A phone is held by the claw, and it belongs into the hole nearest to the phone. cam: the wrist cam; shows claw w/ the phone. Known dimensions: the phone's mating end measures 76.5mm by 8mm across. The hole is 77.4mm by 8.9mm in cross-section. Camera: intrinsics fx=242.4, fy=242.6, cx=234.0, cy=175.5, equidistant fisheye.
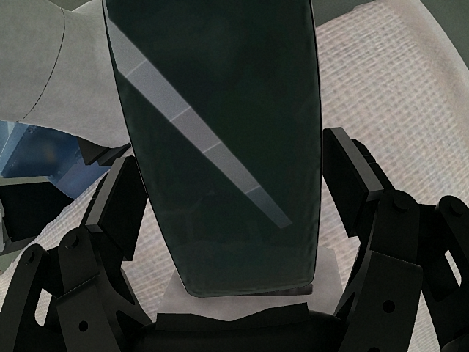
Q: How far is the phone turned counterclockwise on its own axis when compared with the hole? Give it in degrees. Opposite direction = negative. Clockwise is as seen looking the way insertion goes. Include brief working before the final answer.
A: Across its leading end, its midline runs from (194, 294) to (306, 282)
Matched to the hole, that would run from (196, 287) to (308, 289)
So it's rolled about 9° counterclockwise
=> 9
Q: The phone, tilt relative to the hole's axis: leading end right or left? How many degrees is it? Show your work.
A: Leading end at (250, 290)
50 mm back along its center line: (240, 227)
If it were straight, that would be at (238, 227)
The difference has a component of 1.6 px right
At about 2.14 px/mm, that's 1.6 / 2.14 = 0.7 mm
Its rear end leans asin(0.7 / 50) = 1° that way, so its leading end points left
=> Left, 1°
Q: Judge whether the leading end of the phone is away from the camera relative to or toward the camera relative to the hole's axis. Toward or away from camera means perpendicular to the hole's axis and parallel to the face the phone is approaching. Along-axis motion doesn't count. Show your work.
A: Leading end at (250, 290), hole at (250, 290)
Gap along the axis ≈ 3.6 mm
Pushed straight in, it lands at (251, 294)
Its miss has a component of 3.6 px toward the camera
Scale that way ≈ 1.27 px/mm
Offset = 3.6 / 1.27 = 2.8 mm
=> Toward
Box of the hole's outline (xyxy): [189, 282, 314, 294]
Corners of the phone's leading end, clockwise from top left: (195, 289), (305, 278), (308, 287), (194, 299)
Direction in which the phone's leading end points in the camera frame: [0.14, 0.89, 0.44]
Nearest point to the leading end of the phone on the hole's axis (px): (249, 287)
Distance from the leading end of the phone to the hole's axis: 2.9 mm
